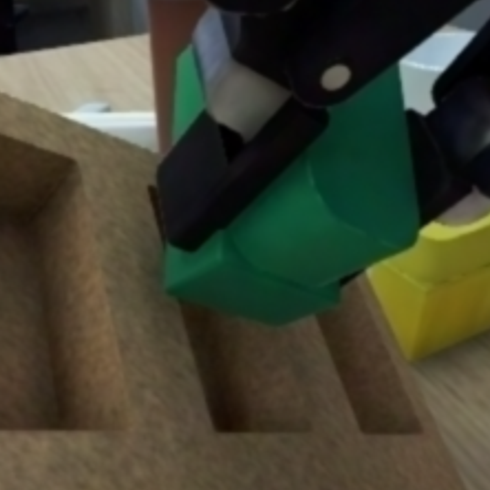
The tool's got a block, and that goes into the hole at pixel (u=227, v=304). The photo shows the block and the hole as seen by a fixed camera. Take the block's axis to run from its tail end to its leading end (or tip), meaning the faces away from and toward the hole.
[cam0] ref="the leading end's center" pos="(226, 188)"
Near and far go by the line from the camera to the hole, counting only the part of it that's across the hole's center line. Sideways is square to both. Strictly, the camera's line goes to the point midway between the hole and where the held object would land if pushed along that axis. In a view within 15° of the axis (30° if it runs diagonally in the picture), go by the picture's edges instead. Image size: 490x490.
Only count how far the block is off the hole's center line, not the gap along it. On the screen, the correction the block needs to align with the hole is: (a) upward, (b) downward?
(b) downward
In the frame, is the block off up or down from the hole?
up
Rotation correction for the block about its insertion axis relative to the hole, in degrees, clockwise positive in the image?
-9
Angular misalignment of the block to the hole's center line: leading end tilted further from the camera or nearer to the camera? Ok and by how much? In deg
further, 14 degrees
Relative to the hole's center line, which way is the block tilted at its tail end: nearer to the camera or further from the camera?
nearer
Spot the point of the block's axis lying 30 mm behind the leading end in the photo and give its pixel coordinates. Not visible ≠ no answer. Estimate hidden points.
(322, 119)
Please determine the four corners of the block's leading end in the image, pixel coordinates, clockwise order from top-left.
(176, 56), (274, 108), (279, 329), (162, 294)
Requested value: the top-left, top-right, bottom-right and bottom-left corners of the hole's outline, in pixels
(145, 183), (236, 214), (314, 433), (214, 432)
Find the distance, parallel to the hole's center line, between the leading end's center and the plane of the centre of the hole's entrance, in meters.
0.014 m
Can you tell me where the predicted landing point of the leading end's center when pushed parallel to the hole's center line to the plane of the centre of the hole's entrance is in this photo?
(187, 223)
